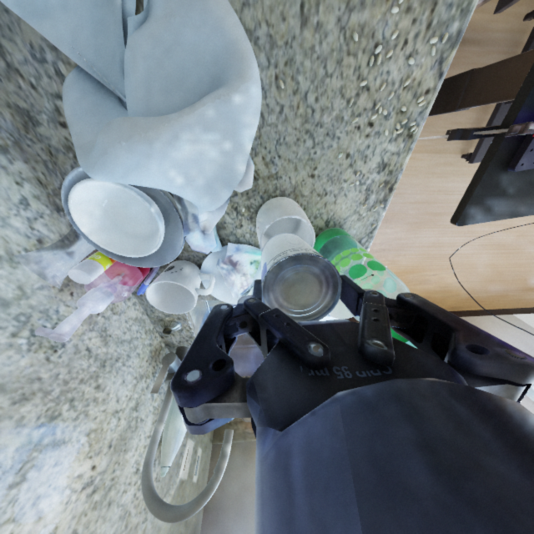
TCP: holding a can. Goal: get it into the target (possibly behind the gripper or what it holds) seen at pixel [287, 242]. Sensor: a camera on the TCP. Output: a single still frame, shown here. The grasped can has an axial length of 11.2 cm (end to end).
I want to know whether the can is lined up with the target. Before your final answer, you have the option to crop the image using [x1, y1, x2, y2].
[210, 160, 370, 320]
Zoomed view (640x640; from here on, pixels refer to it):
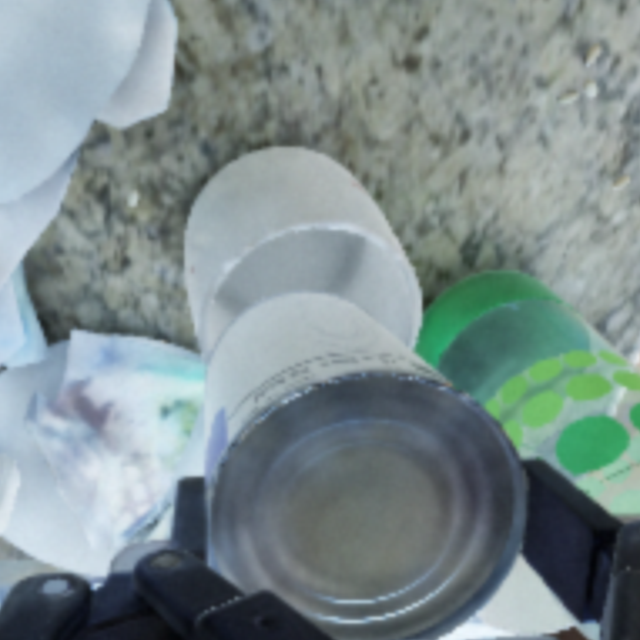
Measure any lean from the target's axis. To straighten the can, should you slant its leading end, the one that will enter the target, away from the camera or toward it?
toward
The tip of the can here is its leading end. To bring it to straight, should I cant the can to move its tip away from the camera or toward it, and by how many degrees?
Tip toward the camera, 15°
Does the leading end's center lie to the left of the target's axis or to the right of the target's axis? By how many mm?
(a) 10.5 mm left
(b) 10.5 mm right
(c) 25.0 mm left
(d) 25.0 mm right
a
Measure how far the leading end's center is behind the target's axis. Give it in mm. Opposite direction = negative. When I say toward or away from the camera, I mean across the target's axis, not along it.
13.0
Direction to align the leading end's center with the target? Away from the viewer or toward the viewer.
toward
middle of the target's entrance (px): [310, 330]
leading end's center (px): [301, 387]
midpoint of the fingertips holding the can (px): [351, 487]
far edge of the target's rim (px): [336, 409]
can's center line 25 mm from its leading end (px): [310, 407]
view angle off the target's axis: 29°
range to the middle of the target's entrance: 26.7 cm
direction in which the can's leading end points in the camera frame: [-0.03, -0.35, 0.94]
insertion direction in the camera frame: [-0.07, -0.58, 0.81]
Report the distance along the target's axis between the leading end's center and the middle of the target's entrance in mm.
Unclear at this size: roughly 0 to 28 mm. A closer look would settle it.
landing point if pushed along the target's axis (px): [294, 365]
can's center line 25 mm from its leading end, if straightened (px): [313, 424]
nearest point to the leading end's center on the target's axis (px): [318, 351]
